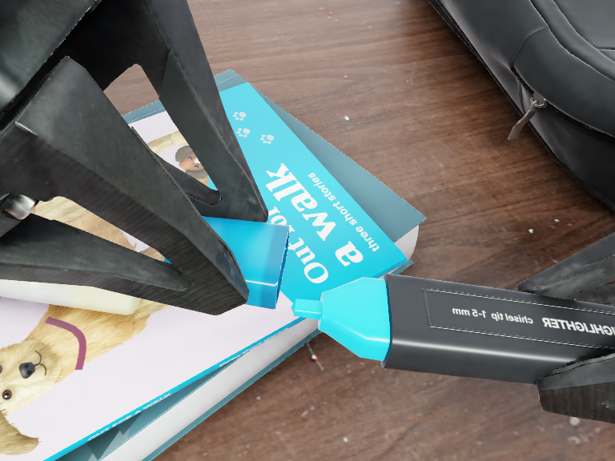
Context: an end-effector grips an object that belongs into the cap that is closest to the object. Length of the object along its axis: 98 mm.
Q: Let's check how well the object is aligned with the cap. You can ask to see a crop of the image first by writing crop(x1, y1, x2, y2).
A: crop(140, 130, 420, 410)
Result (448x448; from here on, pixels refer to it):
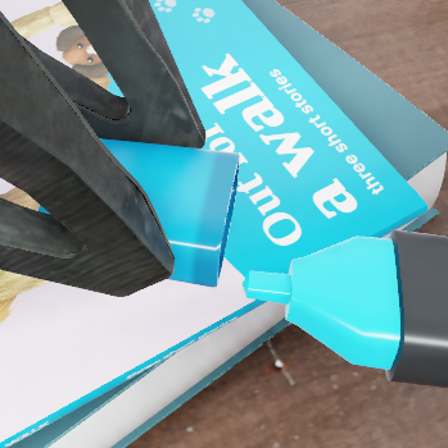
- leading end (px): [241, 283]
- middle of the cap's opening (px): [228, 218]
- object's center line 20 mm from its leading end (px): [359, 298]
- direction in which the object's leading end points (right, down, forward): [-0.99, -0.13, -0.07]
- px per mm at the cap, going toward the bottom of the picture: 5.5
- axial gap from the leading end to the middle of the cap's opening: 5 mm
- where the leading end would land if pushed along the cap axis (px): [215, 279]
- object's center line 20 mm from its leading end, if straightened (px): [360, 300]
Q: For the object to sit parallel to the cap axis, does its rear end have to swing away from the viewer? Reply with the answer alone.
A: no
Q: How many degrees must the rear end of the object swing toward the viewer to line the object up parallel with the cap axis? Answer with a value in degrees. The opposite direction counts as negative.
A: 5
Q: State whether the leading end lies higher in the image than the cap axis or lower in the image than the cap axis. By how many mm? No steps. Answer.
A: lower, 11 mm
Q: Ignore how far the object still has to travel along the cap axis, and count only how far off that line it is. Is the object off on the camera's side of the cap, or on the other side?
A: the camera's side
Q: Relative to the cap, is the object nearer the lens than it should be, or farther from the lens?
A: Nearer
